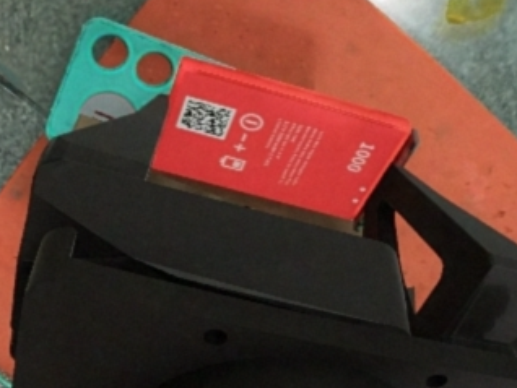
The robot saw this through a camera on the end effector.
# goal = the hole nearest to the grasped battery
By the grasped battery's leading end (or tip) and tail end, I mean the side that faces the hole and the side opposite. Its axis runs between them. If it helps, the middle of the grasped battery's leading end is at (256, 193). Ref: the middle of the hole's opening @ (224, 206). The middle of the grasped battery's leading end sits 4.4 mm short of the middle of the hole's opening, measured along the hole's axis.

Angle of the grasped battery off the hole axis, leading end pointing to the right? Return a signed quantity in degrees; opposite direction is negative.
4
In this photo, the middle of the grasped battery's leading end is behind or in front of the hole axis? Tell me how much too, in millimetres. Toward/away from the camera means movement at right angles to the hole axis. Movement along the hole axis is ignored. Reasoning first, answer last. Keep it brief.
Leading end at (256, 193), hole at (224, 206)
Gap along the axis ≈ 4.4 mm
Pushed straight in, it lands at (250, 202)
Its miss has a component of 16.6 px away from the viewer
Scale that way ≈ 2.01 px/mm
Offset = 16.6 / 2.01 = 8.3 mm
So: behind, 8.3 mm
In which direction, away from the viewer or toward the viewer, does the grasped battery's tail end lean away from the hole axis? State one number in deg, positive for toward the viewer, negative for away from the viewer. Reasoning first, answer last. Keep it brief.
Leading end at (256, 193)
30 mm back along its center line: (289, 126)
If it were straight, that would be at (300, 121)
The difference has a component of 8.5 px toward the viewer
At about 1.79 px/mm, that's 8.5 / 1.79 = 4.7 mm
Its tail end leans asin(4.7 / 30) = 9° that way, so its leading end points away from the viewer
So: 9
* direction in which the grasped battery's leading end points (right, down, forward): [-0.30, 0.65, 0.70]
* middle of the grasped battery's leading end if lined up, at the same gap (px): (229, 196)
